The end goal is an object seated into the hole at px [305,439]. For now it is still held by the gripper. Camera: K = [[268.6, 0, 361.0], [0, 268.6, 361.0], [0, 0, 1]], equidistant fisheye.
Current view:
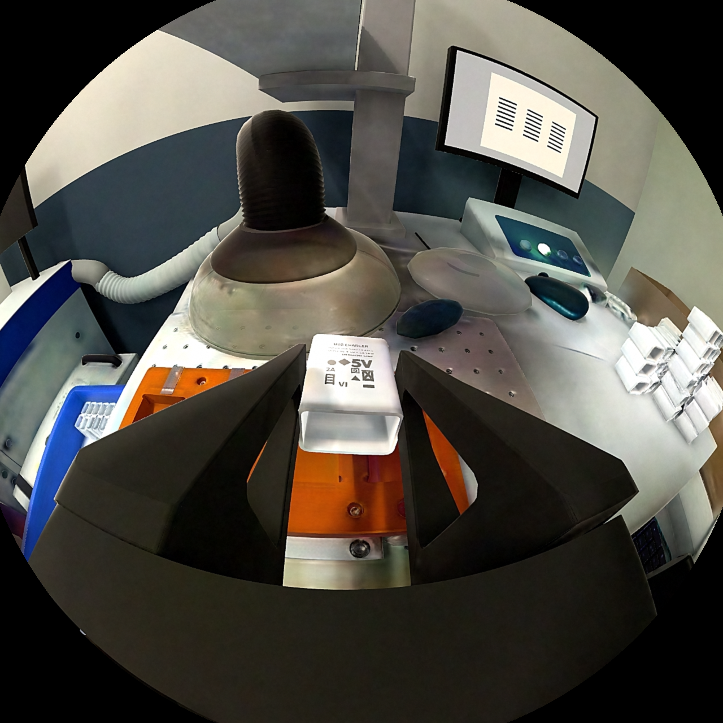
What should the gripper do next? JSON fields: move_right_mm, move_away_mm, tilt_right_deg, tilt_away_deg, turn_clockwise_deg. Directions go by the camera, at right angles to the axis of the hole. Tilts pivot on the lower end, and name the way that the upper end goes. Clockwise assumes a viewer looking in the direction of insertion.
{"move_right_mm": -20.6, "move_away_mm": 4.0, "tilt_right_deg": -4, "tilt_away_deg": -9, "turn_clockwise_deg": -1}
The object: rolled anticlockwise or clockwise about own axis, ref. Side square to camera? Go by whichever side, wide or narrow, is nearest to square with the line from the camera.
anticlockwise
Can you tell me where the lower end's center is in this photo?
[346, 408]
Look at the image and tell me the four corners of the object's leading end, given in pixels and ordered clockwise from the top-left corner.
[313, 372], [379, 376], [390, 455], [301, 451]
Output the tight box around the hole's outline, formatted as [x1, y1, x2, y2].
[263, 402, 342, 483]
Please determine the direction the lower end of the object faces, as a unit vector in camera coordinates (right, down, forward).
[-0.11, 0.80, 0.59]
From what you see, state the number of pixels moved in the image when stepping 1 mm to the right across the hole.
1.9
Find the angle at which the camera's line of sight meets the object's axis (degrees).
43.5°
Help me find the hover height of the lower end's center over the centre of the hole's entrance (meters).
0.032 m
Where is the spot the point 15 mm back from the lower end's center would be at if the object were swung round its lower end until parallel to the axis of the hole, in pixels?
[347, 386]
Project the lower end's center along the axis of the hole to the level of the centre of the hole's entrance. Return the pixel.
[344, 443]
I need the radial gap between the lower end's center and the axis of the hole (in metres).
0.021 m
